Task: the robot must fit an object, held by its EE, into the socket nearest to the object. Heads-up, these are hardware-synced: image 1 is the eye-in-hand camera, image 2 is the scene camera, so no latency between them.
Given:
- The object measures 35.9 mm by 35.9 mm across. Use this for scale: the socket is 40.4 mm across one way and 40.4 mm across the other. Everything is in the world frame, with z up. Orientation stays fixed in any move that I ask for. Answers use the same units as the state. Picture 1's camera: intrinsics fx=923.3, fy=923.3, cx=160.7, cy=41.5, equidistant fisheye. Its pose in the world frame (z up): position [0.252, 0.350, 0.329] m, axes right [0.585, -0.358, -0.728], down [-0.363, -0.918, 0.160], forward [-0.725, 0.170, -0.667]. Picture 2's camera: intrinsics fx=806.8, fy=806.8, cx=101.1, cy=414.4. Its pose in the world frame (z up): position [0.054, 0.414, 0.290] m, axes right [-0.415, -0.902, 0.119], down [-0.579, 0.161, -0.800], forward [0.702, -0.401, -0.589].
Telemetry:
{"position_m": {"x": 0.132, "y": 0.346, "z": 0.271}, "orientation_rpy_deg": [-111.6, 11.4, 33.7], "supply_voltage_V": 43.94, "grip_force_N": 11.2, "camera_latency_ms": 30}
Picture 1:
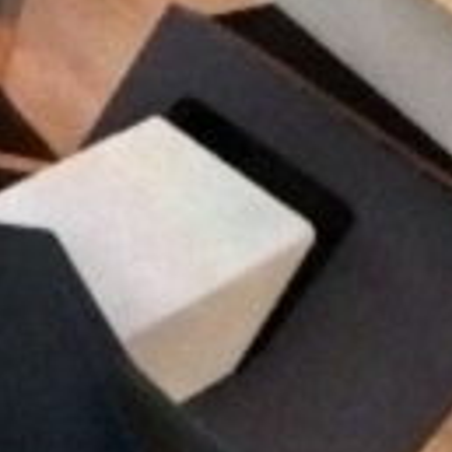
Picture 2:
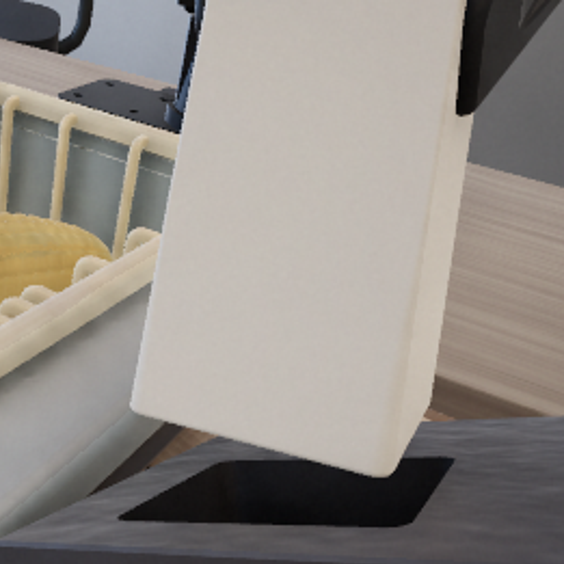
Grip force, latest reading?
11.2 N
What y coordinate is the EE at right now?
0.346 m
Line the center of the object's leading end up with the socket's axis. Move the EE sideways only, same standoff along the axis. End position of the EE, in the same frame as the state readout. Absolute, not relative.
{"x": 0.132, "y": 0.346, "z": 0.271}
